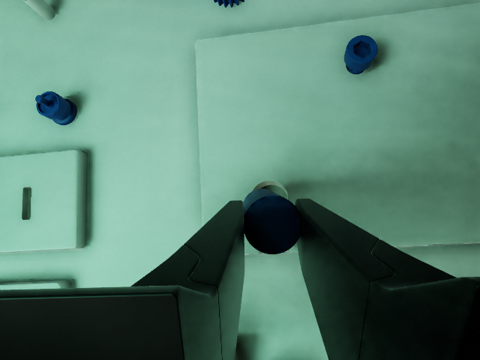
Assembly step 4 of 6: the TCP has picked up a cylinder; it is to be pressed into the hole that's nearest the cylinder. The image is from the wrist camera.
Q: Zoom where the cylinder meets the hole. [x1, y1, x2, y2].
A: [210, 140, 330, 260]
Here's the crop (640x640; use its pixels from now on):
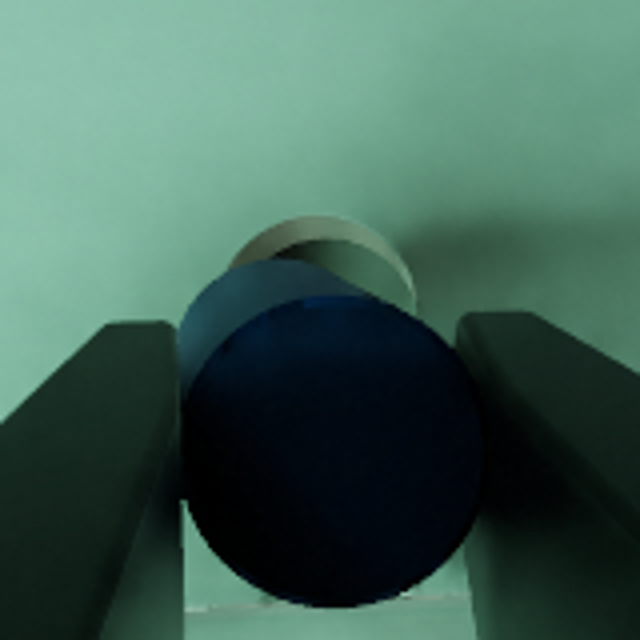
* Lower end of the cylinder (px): (277, 364)
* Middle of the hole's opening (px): (316, 315)
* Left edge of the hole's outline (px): (215, 317)
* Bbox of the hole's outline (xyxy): [216, 216, 418, 417]
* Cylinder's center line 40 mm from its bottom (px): (320, 430)
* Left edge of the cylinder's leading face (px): (171, 366)
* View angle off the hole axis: 6.6 degrees
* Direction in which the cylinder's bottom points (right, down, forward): [0.00, -0.02, 1.00]
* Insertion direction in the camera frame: [0.14, 0.15, 0.98]
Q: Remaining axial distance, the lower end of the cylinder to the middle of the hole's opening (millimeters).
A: Hard to tell from nearly end-on: probably 6 to 23 mm. A look from the side would settle it.
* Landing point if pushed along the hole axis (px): (292, 376)
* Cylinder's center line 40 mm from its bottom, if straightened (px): (216, 313)
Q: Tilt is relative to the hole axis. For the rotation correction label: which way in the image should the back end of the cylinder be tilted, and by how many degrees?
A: Left, 8.2°
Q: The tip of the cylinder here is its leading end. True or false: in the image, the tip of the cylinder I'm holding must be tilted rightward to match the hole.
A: True
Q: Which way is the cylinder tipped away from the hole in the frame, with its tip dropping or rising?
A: rising
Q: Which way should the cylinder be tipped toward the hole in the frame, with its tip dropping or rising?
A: dropping
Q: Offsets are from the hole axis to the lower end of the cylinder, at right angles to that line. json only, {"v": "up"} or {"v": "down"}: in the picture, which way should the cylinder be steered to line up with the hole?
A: {"v": "up"}
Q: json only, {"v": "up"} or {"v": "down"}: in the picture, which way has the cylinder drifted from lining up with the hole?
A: {"v": "down"}
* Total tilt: 12.5 degrees
